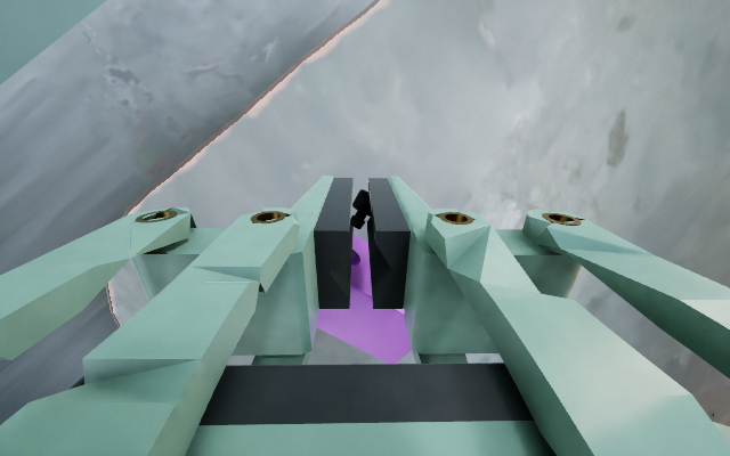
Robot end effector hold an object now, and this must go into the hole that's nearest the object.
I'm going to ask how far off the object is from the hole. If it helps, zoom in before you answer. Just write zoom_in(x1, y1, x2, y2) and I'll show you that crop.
zoom_in(290, 170, 410, 290)
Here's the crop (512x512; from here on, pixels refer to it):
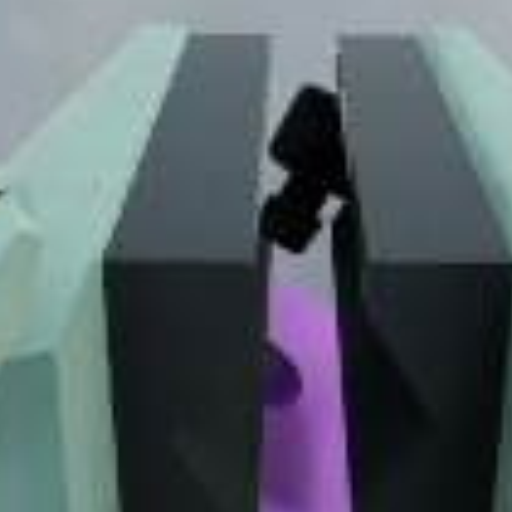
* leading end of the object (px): (277, 243)
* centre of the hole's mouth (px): (255, 365)
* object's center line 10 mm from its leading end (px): (329, 147)
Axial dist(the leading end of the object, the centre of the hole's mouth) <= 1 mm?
no
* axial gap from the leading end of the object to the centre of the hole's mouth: 12.6 mm
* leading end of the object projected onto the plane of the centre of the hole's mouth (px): (213, 338)
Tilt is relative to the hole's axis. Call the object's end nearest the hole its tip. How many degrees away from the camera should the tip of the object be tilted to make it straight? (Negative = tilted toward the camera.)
23°
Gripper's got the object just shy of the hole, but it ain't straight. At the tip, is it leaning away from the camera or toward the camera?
Toward
